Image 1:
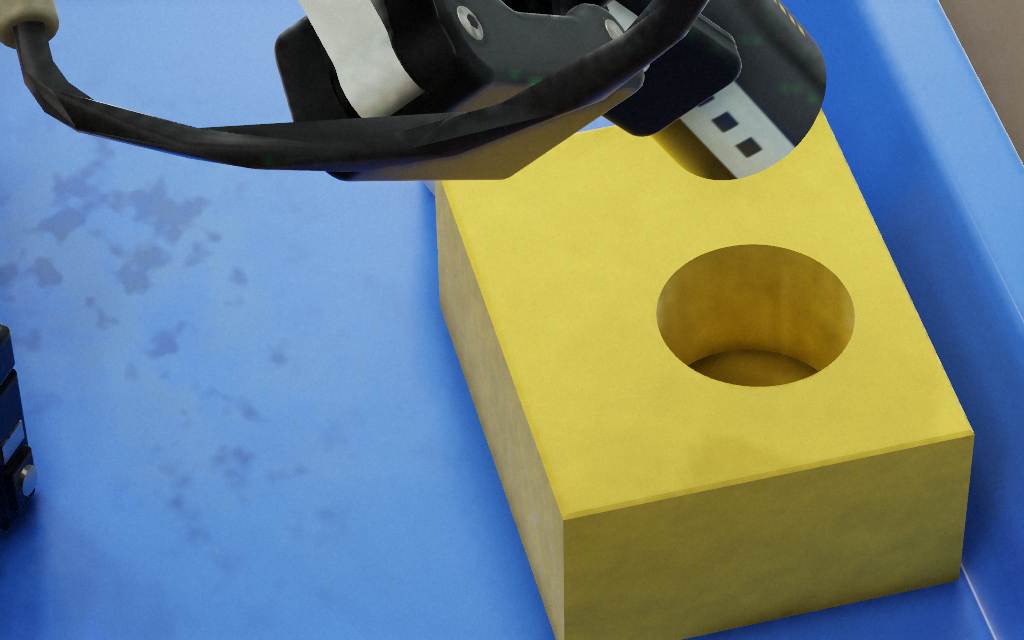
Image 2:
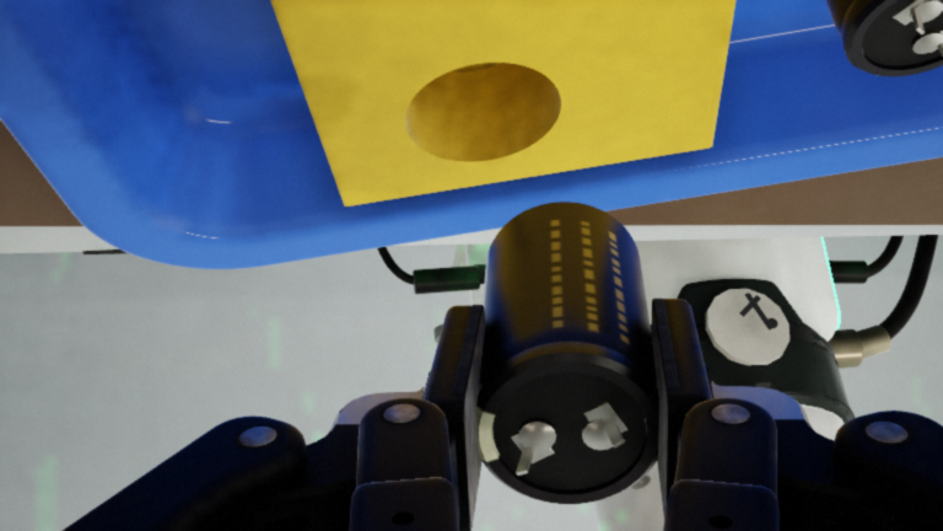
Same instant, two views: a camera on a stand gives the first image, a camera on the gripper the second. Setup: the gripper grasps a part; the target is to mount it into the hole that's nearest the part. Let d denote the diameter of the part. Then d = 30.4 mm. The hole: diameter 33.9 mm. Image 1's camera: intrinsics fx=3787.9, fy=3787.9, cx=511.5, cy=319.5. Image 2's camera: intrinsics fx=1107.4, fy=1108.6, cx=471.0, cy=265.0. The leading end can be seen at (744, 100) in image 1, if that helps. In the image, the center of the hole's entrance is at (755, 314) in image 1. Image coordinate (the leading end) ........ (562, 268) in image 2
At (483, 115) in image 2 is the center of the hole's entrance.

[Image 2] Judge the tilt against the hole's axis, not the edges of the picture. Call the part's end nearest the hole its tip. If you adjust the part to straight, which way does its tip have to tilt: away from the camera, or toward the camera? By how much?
Toward the camera, 31 degrees

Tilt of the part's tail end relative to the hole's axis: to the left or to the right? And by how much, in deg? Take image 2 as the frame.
5° left

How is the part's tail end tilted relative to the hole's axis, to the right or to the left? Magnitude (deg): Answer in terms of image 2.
5° left
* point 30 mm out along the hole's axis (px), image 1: (761, 188)
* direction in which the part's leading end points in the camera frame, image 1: [0.47, 0.42, 0.78]
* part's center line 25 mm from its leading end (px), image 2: (565, 339)
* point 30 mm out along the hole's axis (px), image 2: (503, 232)
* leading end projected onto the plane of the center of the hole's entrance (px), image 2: (531, 107)
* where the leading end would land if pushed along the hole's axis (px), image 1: (738, 272)
